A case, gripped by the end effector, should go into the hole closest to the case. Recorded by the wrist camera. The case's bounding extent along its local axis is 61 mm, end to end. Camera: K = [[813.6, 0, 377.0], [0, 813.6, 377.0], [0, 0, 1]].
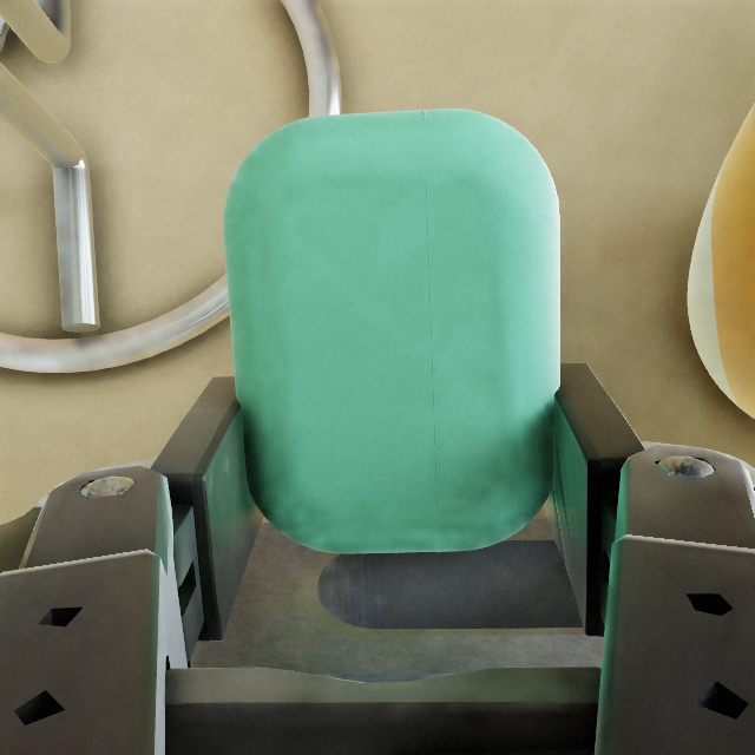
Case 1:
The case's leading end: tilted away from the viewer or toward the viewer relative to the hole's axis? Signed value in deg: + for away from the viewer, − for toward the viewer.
-6
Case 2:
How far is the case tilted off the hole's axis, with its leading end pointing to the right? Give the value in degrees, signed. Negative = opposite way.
1
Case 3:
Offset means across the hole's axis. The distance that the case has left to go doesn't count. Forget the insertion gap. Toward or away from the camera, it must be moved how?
Away from the camera
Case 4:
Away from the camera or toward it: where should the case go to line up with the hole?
Away from it
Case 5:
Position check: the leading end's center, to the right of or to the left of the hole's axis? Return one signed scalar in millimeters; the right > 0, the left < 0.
-10
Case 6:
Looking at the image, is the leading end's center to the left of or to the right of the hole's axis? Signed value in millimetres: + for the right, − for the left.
-10
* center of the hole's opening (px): x=472, y=580
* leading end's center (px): x=403, y=546
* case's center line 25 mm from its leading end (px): x=396, y=377
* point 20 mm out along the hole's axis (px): x=472, y=461
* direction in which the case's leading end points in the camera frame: [0.04, 0.98, 0.19]
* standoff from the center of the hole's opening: 9 mm
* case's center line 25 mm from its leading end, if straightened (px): x=397, y=382
